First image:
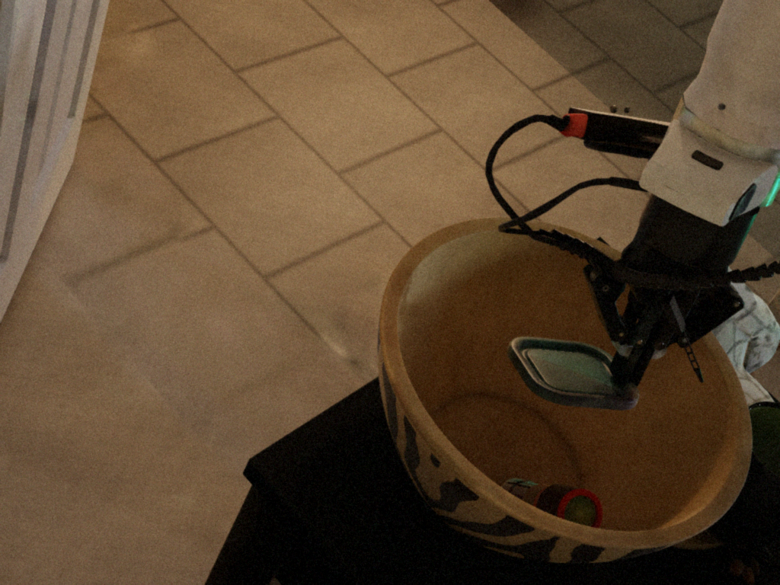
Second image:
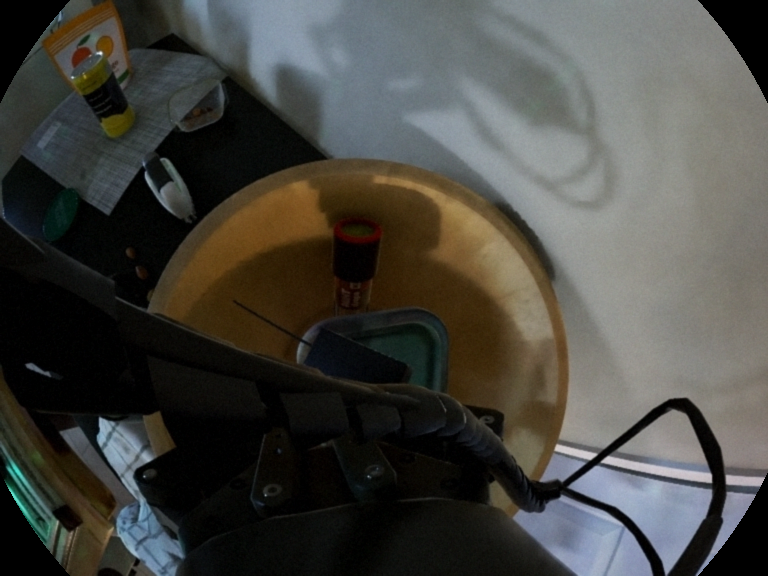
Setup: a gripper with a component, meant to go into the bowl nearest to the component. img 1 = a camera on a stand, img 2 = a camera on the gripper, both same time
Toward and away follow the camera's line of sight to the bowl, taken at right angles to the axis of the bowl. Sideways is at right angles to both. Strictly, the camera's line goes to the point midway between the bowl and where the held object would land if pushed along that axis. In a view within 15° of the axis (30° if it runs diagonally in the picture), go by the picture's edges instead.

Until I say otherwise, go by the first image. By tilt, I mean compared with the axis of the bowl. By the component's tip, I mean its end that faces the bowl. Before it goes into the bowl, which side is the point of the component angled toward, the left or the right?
It's angled toward the right.
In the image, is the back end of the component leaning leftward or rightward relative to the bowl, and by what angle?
Leftward, 15°
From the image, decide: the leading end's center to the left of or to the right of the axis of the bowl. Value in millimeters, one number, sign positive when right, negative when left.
3.1
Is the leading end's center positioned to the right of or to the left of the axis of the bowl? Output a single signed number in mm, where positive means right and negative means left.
3.1
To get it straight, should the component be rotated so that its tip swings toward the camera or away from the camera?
Away from the camera
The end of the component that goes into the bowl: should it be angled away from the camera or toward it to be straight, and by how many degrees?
Away from the camera, 17°
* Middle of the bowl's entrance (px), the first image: [540, 412]
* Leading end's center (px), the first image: [571, 376]
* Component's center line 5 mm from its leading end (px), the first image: [572, 370]
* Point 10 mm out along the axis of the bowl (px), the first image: [545, 405]
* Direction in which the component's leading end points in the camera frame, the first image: [-0.24, 0.88, 0.41]
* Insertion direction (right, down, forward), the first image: [-0.33, 0.63, 0.70]
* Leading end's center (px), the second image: [377, 382]
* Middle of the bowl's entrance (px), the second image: [366, 376]
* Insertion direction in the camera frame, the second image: [-0.25, 0.22, 0.94]
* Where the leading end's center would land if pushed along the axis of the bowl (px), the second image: [362, 376]
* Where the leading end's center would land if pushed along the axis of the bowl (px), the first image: [543, 413]
